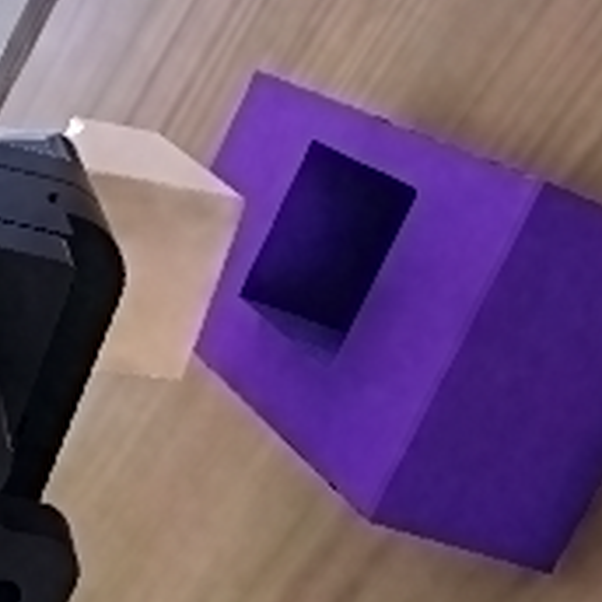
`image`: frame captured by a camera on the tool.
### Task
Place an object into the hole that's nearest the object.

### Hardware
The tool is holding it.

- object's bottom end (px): (174, 252)
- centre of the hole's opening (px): (320, 248)
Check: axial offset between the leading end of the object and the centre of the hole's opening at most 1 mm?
no
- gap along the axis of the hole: 0.0273 m
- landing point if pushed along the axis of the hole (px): (315, 301)
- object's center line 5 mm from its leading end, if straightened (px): (147, 242)
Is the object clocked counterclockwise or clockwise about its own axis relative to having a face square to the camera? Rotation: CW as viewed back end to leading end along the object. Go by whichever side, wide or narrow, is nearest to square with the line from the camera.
clockwise
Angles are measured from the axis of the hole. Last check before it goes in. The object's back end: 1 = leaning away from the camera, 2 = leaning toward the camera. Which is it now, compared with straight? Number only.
2
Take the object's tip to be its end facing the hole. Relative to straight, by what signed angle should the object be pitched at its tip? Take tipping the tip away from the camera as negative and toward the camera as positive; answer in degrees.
+2°
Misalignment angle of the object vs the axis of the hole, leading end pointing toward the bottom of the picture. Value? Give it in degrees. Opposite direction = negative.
-8
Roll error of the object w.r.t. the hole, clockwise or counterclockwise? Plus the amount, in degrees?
clockwise, 4 deg
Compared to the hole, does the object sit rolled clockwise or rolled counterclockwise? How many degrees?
clockwise, 4 deg
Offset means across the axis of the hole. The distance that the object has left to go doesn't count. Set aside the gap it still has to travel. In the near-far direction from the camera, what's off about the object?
It's too near the camera.
